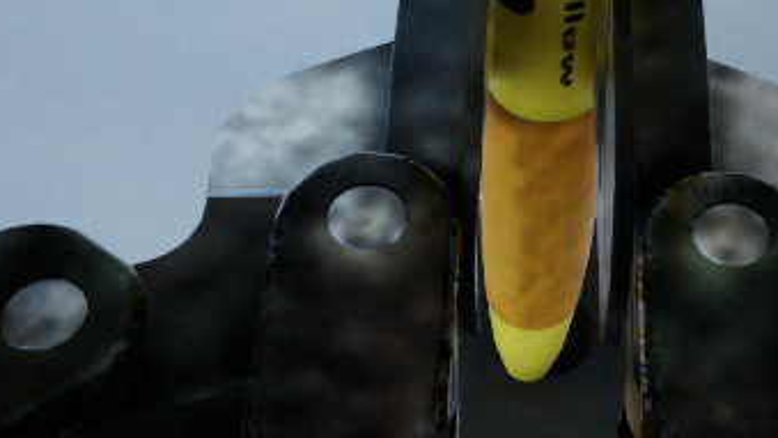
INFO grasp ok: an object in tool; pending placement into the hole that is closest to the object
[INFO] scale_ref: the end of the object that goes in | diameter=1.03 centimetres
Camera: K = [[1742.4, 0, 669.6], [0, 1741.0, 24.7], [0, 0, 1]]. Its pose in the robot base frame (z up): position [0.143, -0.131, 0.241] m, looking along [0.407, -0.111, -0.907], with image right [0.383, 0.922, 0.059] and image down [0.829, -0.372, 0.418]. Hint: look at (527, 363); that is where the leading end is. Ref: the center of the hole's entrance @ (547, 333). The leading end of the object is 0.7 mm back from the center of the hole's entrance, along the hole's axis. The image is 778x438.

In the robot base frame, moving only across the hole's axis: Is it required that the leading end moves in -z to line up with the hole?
Yes
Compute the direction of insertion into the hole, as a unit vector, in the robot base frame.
[0.82, -0.41, -0.41]
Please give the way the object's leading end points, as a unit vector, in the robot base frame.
[0.82, -0.41, -0.40]
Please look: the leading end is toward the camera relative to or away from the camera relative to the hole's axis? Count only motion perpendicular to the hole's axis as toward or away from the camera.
Toward
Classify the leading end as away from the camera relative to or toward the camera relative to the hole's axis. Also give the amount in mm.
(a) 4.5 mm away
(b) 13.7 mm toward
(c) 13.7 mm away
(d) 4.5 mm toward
d
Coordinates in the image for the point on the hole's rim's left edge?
(498, 330)
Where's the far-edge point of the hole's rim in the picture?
(549, 291)
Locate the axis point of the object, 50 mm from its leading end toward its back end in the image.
(544, 77)
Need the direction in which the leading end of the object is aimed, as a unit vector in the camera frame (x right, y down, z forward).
[-0.09, 0.67, 0.74]
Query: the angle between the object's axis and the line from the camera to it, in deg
31 degrees
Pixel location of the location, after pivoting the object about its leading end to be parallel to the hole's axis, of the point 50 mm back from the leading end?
(542, 81)
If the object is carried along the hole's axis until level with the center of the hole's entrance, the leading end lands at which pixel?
(527, 366)
